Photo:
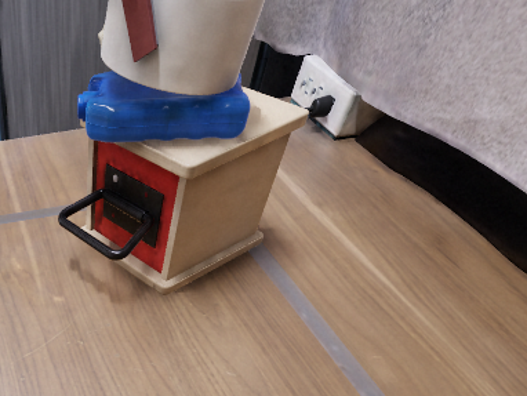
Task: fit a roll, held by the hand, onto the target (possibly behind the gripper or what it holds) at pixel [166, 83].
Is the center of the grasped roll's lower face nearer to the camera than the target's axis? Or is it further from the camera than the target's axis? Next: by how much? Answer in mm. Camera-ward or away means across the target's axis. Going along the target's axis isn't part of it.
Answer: Unclear from this view: probably between 5.0 mm nearer and 8.0 mm further. I'd look again from closer, or from another side.
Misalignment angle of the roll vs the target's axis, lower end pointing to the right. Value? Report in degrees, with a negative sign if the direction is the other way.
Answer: -9
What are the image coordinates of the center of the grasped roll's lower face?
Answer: (167, 65)
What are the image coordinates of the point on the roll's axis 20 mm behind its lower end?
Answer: (175, 30)
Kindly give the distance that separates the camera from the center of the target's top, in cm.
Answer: 54.0 cm
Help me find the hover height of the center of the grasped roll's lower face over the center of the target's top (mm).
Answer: 9.3 mm
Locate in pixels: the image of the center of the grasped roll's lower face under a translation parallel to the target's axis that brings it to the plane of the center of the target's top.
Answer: (165, 80)
